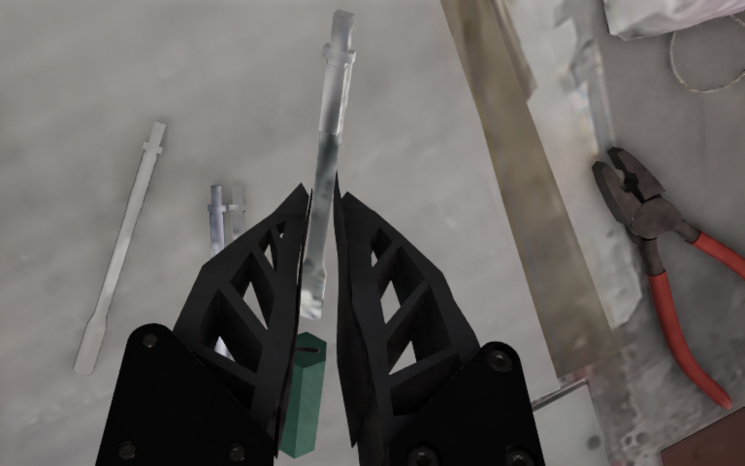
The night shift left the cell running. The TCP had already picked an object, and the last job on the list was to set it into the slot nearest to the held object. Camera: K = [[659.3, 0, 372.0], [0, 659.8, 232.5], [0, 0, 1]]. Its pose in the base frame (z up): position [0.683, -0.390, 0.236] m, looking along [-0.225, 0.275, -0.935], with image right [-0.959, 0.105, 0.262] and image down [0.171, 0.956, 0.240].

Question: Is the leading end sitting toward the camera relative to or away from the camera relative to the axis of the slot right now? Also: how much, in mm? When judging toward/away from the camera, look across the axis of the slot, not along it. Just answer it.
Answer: 4.0 mm toward
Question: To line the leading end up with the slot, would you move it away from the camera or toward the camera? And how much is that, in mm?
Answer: 4.0 mm away
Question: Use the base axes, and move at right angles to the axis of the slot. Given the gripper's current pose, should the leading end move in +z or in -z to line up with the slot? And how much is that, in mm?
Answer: 3.5 mm -z
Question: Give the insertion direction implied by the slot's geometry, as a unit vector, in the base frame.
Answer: [0.12, 0.90, -0.42]
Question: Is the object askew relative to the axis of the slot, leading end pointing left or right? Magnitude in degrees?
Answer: 1° left
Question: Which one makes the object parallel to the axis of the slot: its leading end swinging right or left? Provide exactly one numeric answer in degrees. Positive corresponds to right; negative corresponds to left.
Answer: 1
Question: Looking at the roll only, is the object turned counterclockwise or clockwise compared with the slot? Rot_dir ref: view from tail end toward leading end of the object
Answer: Clockwise
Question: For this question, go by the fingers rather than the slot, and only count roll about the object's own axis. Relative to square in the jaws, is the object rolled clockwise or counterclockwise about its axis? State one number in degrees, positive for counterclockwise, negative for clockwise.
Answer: -20
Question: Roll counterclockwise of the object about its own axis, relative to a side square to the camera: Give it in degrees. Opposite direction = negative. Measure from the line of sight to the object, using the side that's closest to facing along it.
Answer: -16
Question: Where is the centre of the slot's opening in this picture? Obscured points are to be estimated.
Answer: [304, 349]
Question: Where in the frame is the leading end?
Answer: [307, 317]
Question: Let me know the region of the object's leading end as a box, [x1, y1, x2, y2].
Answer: [295, 311, 320, 321]
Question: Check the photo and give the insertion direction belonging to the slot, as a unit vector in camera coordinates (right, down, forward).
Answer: [-0.13, 0.78, 0.62]
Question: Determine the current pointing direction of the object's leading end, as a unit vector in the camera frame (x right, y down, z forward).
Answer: [-0.15, 0.75, 0.64]
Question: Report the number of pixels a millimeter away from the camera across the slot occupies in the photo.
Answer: 2.4
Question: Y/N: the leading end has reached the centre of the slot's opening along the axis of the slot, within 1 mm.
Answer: No
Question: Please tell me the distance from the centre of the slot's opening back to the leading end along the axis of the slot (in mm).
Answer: 19.2
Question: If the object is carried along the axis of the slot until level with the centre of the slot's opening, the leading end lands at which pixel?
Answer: [303, 359]
